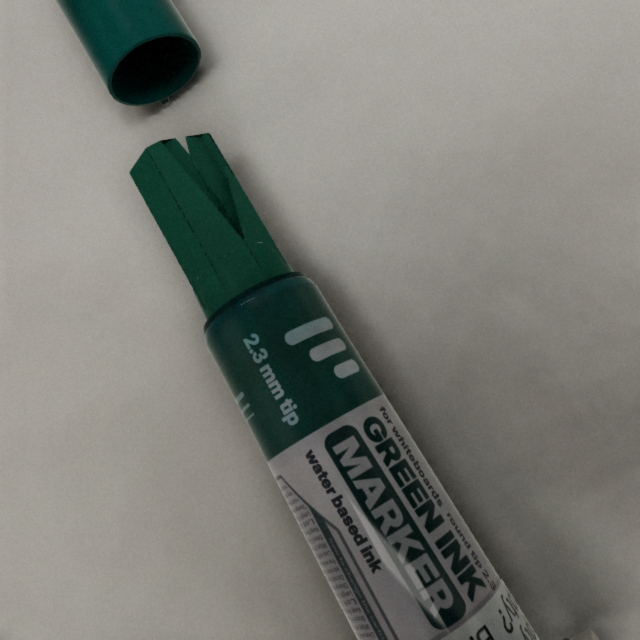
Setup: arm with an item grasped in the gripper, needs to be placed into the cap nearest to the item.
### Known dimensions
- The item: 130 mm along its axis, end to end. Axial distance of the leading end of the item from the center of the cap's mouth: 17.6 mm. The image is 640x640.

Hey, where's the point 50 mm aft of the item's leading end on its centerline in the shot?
(322, 422)
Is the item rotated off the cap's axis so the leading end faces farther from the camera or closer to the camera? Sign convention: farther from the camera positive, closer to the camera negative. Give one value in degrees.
3
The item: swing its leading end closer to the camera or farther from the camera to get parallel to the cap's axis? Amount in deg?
closer, 3°
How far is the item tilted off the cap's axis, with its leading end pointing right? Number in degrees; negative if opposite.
1
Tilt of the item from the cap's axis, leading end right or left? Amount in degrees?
right, 1°
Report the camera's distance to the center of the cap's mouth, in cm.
12.6 cm
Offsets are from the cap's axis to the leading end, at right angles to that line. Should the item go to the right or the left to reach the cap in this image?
The right
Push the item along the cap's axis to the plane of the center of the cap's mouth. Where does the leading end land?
(124, 77)
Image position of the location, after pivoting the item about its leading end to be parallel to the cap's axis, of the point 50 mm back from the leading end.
(327, 419)
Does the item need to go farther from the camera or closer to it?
Farther from the camera, by 3 mm.
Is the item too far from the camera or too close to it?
Too close to the camera, by 3 mm.
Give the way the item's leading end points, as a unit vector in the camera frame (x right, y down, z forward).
[-0.50, -0.84, 0.19]
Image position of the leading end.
(173, 160)
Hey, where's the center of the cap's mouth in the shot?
(155, 71)
